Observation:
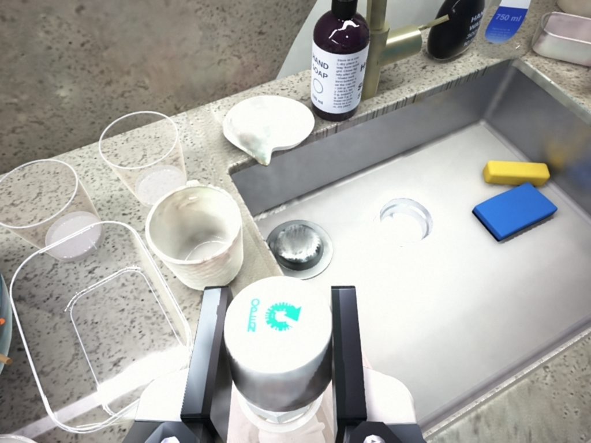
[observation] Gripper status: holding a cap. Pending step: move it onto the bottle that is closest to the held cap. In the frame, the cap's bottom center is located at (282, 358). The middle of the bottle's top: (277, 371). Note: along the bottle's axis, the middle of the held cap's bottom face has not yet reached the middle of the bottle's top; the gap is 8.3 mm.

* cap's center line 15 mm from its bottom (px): (280, 334)
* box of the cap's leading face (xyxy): [230, 312, 335, 412]
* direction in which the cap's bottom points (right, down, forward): [0.03, 0.69, 0.72]
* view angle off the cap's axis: 25°
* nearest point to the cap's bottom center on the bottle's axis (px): (276, 365)
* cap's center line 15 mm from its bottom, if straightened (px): (281, 345)
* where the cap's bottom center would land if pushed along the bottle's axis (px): (283, 364)

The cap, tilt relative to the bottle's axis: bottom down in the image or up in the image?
down

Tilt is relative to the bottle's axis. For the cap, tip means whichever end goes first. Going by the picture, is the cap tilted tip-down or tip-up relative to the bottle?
tip-down

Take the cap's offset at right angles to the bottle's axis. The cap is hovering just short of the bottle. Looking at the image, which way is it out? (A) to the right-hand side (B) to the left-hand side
A

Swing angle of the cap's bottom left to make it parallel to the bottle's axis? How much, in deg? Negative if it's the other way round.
1

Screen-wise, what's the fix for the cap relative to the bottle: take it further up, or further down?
Take it further down on the screen.

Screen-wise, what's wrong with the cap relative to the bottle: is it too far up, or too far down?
It's too far up on the screen.
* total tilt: 12°
